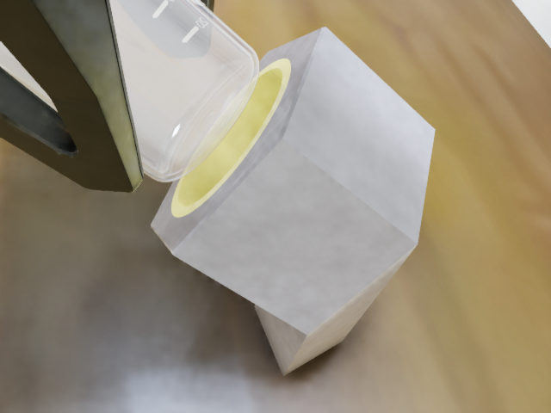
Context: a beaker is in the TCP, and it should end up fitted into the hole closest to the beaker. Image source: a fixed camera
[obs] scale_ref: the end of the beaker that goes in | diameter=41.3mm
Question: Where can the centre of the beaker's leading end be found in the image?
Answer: (213, 122)
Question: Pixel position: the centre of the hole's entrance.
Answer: (227, 136)
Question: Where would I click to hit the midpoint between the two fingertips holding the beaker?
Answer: (157, 110)
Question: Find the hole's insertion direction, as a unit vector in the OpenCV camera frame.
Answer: [0.75, 0.53, 0.38]
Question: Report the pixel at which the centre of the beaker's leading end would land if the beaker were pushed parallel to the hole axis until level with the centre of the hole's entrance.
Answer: (229, 134)
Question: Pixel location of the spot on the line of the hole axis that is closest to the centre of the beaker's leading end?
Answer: (211, 124)
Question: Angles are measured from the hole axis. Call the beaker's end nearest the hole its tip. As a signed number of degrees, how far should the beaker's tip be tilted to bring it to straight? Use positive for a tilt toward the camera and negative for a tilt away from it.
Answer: +3°
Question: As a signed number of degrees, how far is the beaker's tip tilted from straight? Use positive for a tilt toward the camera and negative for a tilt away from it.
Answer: -3°
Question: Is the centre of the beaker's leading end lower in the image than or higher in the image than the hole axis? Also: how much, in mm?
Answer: higher, 1 mm
